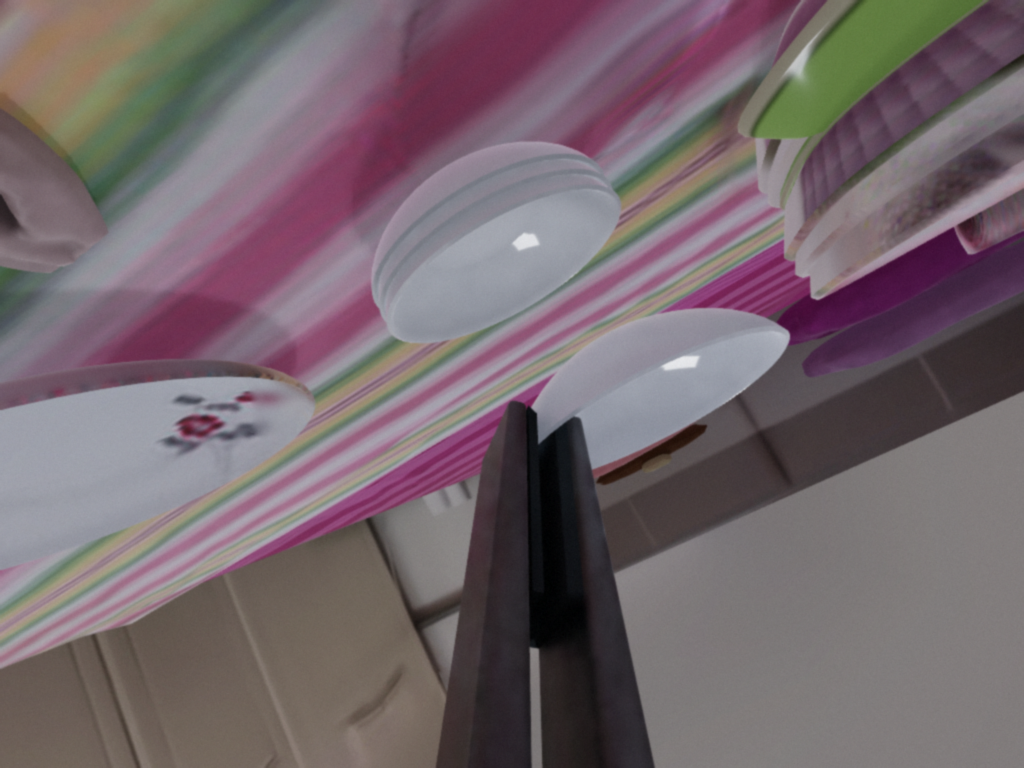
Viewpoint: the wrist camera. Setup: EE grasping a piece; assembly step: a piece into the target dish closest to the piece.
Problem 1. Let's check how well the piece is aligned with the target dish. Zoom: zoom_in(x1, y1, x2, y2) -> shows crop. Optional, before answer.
zoom_in(370, 0, 950, 580)
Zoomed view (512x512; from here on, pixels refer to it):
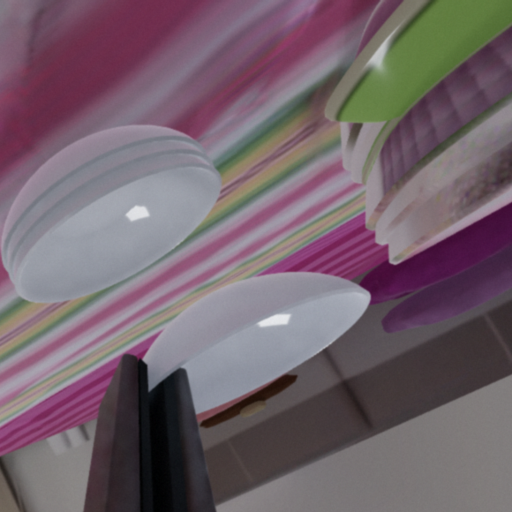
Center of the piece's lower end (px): (217, 316)
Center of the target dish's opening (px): (121, 244)
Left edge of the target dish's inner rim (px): (32, 298)
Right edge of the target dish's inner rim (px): (217, 186)
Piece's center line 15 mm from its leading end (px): (240, 355)
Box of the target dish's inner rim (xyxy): [21, 168, 216, 300]
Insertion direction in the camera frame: [-0.46, -0.87, 0.17]
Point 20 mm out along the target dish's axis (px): (148, 293)
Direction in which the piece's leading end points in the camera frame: [-0.39, -0.84, 0.38]
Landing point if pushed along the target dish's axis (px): (160, 218)
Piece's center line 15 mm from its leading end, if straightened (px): (241, 356)
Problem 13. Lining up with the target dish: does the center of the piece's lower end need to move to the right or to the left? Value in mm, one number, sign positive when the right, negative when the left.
-16.0
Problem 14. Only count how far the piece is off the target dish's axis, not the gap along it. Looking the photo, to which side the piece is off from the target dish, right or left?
Right
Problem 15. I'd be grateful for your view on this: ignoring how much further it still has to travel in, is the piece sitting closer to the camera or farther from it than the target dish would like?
closer
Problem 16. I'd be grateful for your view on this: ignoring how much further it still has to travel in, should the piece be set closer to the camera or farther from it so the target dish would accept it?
farther
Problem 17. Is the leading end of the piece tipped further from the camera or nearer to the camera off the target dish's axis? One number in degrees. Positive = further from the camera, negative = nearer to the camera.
13.3
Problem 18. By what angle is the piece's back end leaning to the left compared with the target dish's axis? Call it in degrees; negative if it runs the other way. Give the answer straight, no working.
1.2
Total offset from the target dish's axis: 16.0 mm
